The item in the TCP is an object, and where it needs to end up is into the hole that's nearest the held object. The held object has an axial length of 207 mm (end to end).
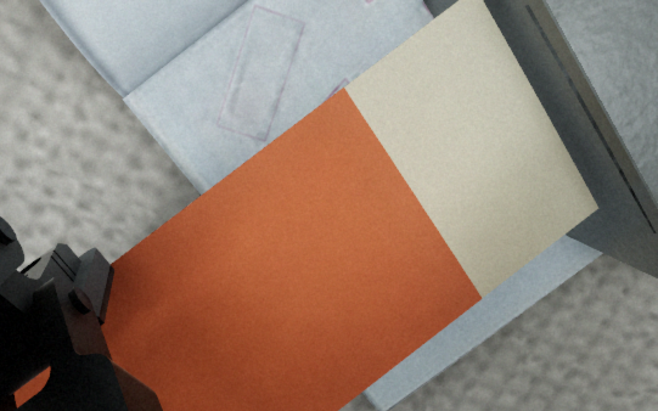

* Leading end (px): x=540, y=104
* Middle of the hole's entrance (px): x=595, y=126
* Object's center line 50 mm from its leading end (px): x=384, y=223
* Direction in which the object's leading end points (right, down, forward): [0.79, -0.61, 0.02]
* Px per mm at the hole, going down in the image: 4.2
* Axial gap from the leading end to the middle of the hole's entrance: 0.47 cm
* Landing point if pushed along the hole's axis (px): x=556, y=92

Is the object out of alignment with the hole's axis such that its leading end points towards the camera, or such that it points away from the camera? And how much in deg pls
Away, 4°

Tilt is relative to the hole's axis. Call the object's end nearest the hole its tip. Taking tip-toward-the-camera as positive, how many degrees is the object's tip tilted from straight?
-4 degrees

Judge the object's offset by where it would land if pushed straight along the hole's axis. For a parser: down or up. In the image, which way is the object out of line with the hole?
up

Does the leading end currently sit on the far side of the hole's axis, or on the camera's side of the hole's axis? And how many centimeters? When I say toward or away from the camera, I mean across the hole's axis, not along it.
Far side, 0.56 cm
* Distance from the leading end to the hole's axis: 1.37 cm
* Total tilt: 4°
